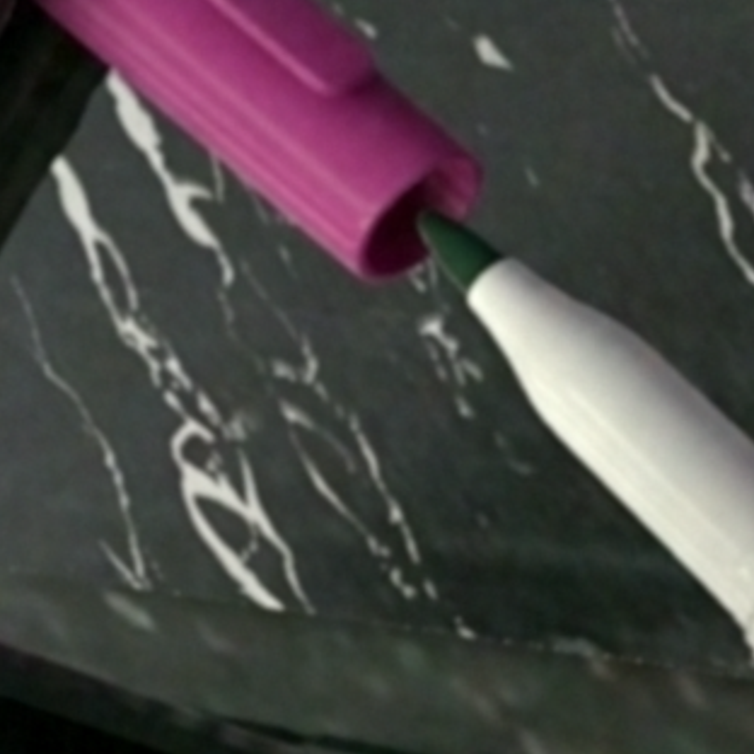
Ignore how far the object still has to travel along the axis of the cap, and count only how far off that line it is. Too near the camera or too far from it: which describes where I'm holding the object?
Too near the camera.
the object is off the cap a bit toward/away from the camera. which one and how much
toward, 1 mm
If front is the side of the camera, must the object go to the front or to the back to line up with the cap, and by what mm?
To the back, 1 mm.
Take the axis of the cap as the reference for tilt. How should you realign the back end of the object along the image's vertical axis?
Tilt it up
